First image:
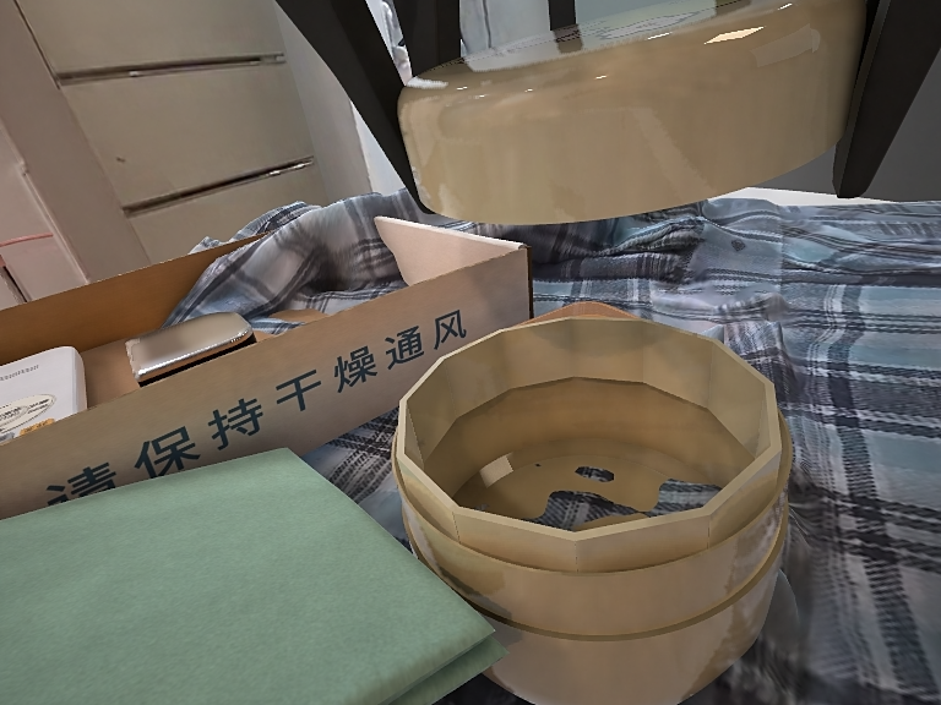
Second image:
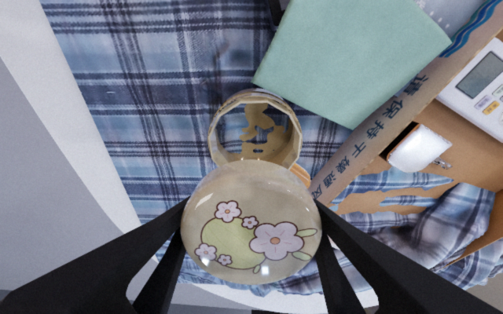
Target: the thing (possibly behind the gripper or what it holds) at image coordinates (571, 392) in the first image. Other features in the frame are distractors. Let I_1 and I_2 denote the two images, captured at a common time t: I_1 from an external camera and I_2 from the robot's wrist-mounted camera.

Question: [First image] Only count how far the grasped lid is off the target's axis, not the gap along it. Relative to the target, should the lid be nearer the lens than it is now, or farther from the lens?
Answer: Nearer
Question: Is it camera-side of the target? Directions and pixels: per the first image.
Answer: No.
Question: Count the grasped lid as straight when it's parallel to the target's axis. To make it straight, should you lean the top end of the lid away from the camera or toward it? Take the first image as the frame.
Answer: away
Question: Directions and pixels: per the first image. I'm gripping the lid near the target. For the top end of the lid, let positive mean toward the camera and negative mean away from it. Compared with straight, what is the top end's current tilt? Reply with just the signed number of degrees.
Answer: 7
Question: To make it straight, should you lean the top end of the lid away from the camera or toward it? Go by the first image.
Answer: away
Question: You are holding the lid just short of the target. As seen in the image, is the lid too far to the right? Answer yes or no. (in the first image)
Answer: Yes
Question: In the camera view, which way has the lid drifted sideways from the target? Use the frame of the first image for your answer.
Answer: To the right
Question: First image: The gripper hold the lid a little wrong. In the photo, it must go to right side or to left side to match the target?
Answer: Left side
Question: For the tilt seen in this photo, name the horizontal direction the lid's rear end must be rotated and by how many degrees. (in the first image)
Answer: Right, 2°
